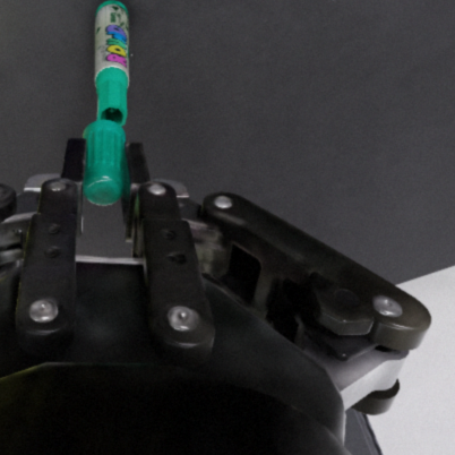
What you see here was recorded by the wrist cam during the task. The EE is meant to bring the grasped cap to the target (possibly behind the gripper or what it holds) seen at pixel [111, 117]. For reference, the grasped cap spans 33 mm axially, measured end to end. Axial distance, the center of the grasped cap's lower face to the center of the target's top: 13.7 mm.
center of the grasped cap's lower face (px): (103, 137)
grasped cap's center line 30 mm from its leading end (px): (102, 188)
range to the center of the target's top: 20.1 cm
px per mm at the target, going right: 2.4
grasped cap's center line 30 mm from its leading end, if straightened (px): (102, 185)
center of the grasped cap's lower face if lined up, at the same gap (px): (111, 136)
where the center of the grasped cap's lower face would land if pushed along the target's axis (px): (104, 118)

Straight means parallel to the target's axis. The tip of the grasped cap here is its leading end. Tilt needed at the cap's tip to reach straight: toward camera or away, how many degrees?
Away, 2°

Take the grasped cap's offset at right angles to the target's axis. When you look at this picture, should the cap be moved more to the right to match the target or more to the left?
right

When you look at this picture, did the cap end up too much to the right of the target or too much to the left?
left

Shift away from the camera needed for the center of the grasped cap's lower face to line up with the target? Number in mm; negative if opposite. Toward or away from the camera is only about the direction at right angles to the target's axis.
-0.5

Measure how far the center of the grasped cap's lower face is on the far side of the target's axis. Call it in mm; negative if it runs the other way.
0.5
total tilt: 2 deg
